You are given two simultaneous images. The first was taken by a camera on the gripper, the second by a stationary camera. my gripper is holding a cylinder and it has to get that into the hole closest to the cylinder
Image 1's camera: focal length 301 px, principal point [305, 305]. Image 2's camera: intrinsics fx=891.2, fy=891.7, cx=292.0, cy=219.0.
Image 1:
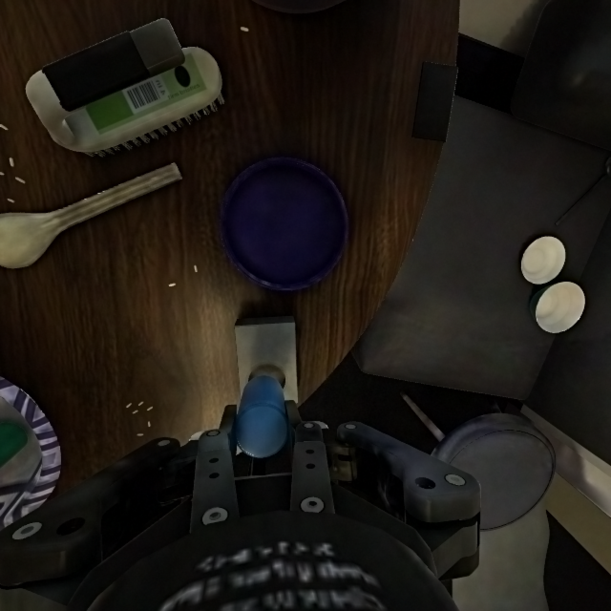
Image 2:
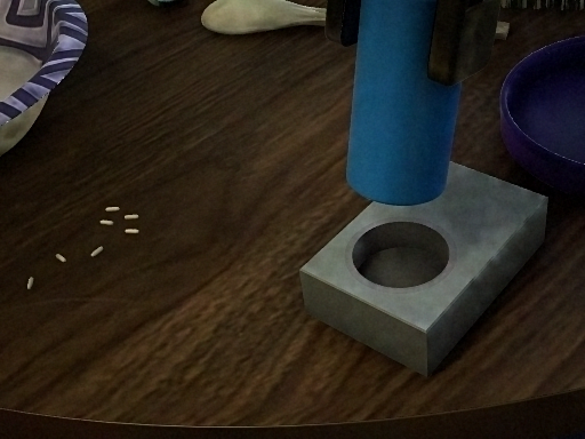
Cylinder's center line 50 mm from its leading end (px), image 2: [415, 16]
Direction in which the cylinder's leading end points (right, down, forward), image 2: [-0.04, 0.85, 0.53]
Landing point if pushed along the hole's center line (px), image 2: [398, 245]
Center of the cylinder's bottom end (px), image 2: [395, 181]
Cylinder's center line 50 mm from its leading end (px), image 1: [262, 423]
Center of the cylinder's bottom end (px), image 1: [263, 395]
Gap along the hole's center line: 25.7 mm
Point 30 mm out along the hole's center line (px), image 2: [396, 177]
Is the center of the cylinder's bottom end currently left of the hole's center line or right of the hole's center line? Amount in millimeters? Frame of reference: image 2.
Left, 0.4 mm
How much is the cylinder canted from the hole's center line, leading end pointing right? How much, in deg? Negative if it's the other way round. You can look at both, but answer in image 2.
-8.5
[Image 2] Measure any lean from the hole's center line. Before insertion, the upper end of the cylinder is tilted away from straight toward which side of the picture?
Right
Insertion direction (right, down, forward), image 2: [0.12, 0.75, 0.65]
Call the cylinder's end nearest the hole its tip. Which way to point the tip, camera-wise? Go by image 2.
Away from the camera.
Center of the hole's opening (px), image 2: [400, 253]
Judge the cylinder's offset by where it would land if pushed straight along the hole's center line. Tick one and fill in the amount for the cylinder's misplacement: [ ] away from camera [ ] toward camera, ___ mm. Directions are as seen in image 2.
Away from camera, 3.5 mm
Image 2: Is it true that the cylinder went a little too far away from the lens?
Yes
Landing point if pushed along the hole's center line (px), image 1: [263, 378]
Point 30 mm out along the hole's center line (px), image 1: [266, 401]
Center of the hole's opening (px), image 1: [267, 381]
